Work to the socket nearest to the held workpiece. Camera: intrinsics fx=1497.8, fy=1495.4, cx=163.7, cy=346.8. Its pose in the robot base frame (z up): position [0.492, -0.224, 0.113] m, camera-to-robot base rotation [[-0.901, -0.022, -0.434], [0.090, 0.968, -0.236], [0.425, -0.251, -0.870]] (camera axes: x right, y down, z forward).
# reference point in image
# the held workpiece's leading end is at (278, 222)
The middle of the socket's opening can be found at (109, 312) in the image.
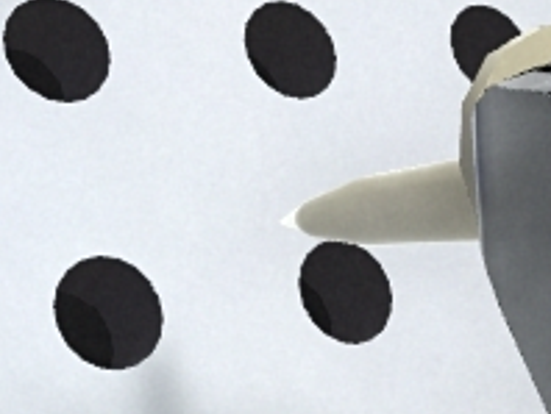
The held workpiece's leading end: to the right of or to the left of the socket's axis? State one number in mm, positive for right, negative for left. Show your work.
Leading end at (278, 222), socket at (109, 312)
Gap along the axis ≈ 17.3 mm
Pushed straight in, it lands at (182, 285)
Its miss has a component of 73.4 px right
Scale that way ≈ 10.56 px/mm
Offset = 73.4 / 10.56 = 7.0 mm
Answer: 7.0
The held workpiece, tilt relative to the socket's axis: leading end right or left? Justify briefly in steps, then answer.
Leading end at (278, 222)
20 mm back along its center line: (456, 200)
If it were straight, that would be at (425, 125)
The difference has a component of 34.5 px right
At about 12.67 px/mm, that's 34.5 / 12.67 = 2.7 mm
Its tail end leans asin(2.7 / 20) = 8° that way, so its leading end points left
Answer: Left
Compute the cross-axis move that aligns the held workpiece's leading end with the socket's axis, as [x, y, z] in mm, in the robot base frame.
[7.3, 2.7, 0.0]
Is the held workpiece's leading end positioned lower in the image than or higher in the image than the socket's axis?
Higher
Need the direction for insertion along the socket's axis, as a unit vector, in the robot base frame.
[0.00, 0.00, -1.00]
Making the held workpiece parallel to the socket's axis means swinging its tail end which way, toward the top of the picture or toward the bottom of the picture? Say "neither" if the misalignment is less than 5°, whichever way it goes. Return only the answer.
Up
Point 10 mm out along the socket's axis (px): (158, 278)
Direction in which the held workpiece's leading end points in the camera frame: [-0.53, 0.00, 0.85]
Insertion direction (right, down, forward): [-0.42, 0.25, 0.87]
